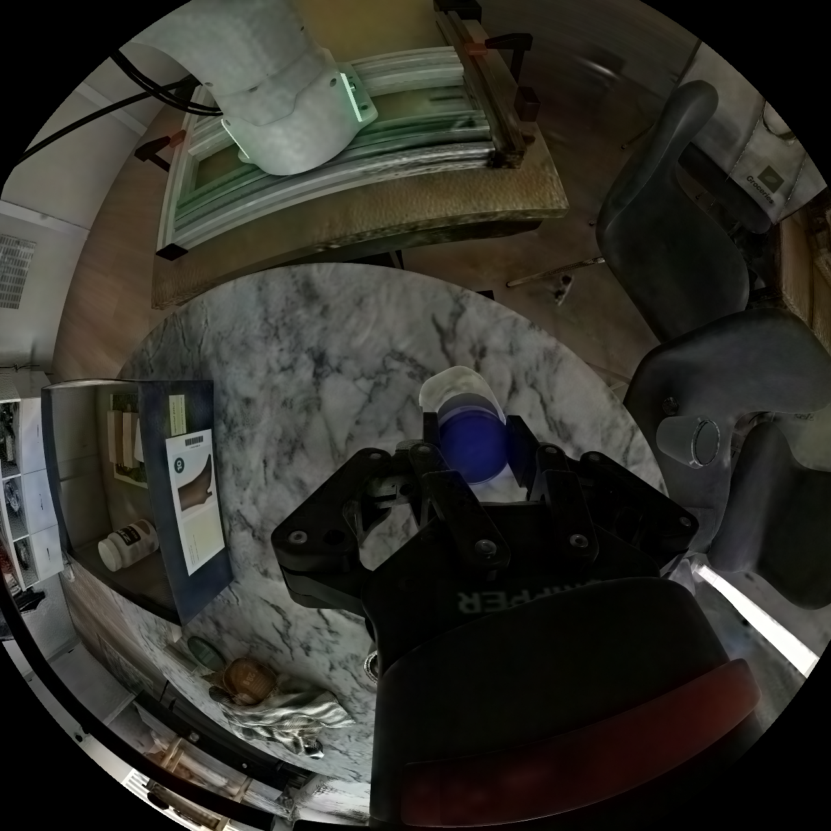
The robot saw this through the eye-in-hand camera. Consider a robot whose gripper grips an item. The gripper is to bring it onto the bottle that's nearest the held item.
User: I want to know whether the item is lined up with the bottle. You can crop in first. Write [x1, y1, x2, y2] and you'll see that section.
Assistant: [390, 340, 570, 520]
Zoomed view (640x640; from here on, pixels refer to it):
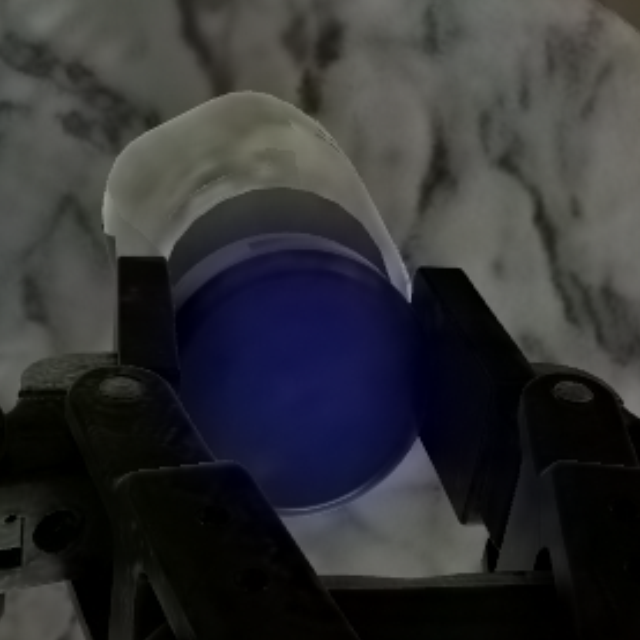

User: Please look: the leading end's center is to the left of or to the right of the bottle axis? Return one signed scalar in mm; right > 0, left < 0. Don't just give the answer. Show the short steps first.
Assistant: Leading end at [279, 358], bottle at [276, 303]
Gap along the axis ≈ 4.5 mm
Pushed straight on, it lands at [277, 353]
Its miss has a component of 1.7 px right
Scale that way ≈ 6.43 px/mm
Offset = 1.7 / 6.43 = 0.3 mm
So: 0.3

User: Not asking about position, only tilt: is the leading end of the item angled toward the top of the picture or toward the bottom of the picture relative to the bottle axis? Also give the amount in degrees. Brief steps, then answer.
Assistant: Leading end at [279, 358]
10 mm back along its center line: [289, 377]
If it were straight, that would be at [284, 369]
The difference has a component of 7.8 px toward the bottom of the picture
At about 6.88 px/mm, that's 7.8 / 6.88 = 1.1 mm
Its rear end leans asin(1.1 / 10) = 6° that way, so its leading end points toward the top of the picture
So: 6° up

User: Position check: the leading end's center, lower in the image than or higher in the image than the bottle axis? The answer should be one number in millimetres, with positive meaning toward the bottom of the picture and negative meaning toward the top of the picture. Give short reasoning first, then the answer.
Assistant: Leading end at [279, 358], bottle at [276, 303]
Gap along the axis ≈ 4.5 mm
Pushed straight on, it lands at [277, 353]
Its miss has a component of 49.7 px toward the bottom of the picture
Scale that way ≈ 6.4 px/mm
Offset = 49.7 / 6.4 = 7.8 mm
So: 7.8

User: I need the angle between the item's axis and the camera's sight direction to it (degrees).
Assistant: 19

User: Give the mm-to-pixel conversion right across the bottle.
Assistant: 6.4

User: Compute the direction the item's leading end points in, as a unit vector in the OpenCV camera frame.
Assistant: [0.01, -0.20, 0.98]

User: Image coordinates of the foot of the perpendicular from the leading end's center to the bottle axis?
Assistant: [278, 307]

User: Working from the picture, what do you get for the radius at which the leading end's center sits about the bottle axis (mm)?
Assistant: 7.8
